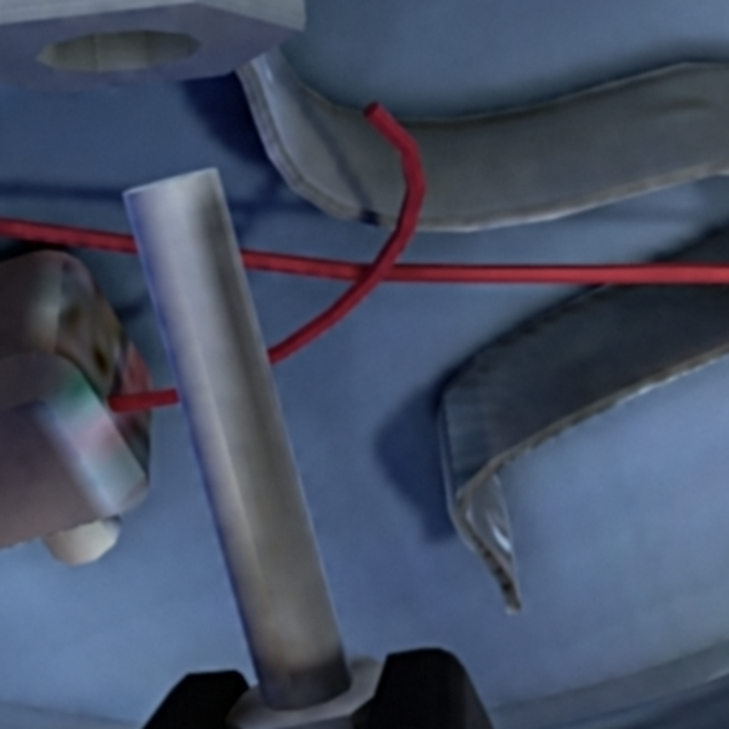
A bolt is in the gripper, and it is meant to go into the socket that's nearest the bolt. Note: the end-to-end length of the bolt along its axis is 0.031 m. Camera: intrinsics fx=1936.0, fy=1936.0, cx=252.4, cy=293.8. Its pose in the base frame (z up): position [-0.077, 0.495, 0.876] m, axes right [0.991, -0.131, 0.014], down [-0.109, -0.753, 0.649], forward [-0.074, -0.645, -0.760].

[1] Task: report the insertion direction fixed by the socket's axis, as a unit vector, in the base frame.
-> [0.01, 0.69, -0.72]

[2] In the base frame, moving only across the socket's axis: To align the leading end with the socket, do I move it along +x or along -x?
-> -x

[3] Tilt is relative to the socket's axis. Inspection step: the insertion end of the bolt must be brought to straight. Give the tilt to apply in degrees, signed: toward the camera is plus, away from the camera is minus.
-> -12°

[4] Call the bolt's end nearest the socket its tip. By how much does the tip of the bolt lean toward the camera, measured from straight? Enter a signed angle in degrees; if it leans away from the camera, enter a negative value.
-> 12°

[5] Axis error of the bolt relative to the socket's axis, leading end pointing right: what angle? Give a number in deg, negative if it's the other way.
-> -10

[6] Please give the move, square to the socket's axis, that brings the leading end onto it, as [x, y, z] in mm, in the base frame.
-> [-1.9, 0.2, 0.2]

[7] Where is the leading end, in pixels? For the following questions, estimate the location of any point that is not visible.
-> (169, 180)

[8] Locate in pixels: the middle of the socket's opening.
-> (119, 51)

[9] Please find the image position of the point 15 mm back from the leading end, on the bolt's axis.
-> (248, 469)

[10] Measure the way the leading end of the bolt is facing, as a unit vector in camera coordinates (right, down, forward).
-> [-0.26, -0.96, -0.12]

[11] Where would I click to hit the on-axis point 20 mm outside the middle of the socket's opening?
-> (156, 454)

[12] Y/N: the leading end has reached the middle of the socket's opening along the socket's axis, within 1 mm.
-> no

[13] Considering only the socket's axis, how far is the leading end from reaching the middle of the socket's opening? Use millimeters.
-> 7 mm

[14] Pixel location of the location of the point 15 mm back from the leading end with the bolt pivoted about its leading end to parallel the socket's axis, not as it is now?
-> (197, 485)

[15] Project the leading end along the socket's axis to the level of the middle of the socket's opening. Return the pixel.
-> (157, 48)
